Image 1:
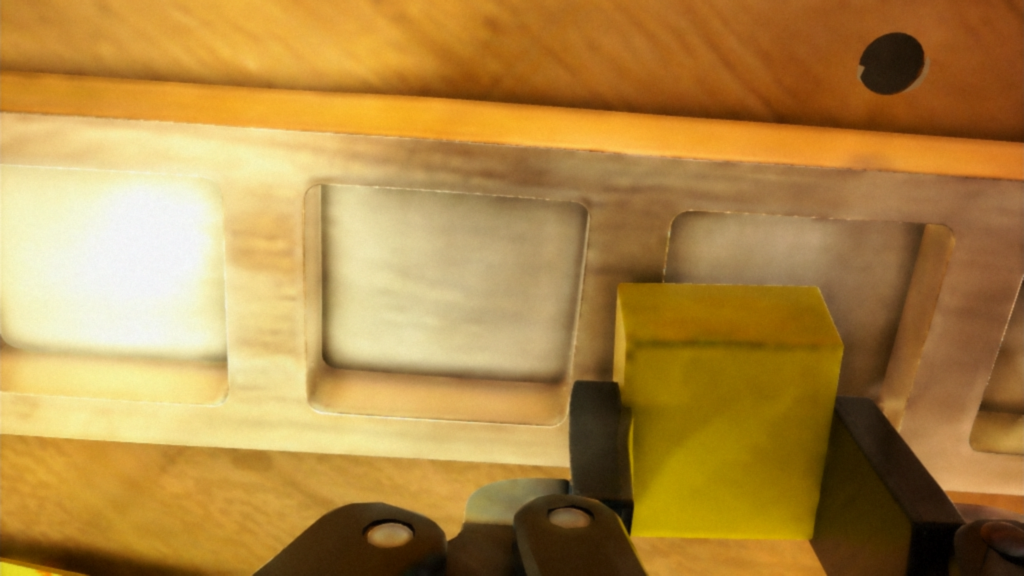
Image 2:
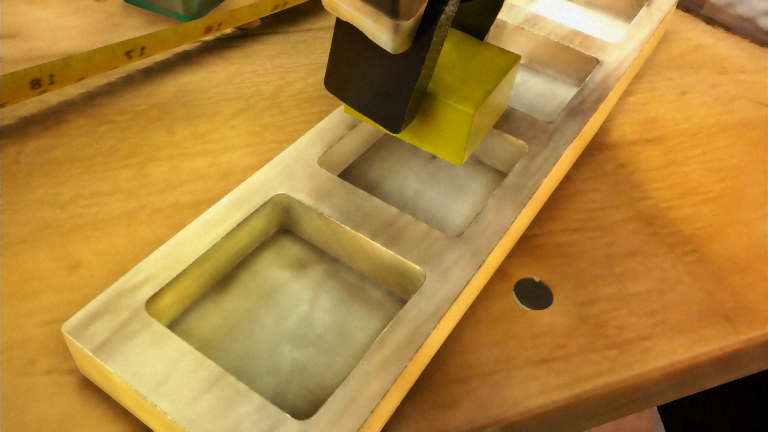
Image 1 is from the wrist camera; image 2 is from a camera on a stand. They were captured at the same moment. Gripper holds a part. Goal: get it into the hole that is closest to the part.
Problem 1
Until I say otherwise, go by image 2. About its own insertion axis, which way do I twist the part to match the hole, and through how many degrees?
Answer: Clockwise, through 3 degrees.

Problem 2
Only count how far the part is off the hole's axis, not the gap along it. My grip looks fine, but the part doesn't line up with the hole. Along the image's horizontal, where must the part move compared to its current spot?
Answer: To the right of it.

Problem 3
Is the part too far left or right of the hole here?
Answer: left

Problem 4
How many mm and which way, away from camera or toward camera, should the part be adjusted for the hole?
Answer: 13.1 mm toward the camera.

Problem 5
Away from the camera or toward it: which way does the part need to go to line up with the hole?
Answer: toward

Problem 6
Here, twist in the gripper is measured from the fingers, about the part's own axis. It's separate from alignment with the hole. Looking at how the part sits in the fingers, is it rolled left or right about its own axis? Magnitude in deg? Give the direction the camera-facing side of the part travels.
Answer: right, 3°

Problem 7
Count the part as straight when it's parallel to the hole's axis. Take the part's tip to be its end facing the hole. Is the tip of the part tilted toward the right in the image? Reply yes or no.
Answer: no

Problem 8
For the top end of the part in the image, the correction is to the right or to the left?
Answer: left

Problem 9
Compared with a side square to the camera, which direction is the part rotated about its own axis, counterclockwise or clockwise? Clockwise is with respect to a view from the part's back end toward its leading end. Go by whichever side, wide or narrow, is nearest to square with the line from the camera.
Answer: clockwise

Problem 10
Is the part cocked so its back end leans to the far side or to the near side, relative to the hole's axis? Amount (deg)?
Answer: 0°
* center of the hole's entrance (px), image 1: [790, 334]
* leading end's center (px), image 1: [708, 380]
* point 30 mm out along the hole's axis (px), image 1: [838, 462]
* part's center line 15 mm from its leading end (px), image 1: [723, 440]
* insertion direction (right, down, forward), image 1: [0.01, -0.49, 0.87]
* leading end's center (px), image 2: [427, 110]
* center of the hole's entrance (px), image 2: [426, 154]
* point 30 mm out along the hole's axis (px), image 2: [447, 43]
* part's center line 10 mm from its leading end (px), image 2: [434, 77]
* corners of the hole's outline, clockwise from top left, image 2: [311, 163], [402, 85], [532, 146], [456, 241]
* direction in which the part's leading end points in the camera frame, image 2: [-0.12, 0.67, 0.73]
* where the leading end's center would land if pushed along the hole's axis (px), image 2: [425, 119]
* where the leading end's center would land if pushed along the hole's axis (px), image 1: [705, 369]

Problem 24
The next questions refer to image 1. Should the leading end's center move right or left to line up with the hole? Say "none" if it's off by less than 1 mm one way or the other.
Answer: right
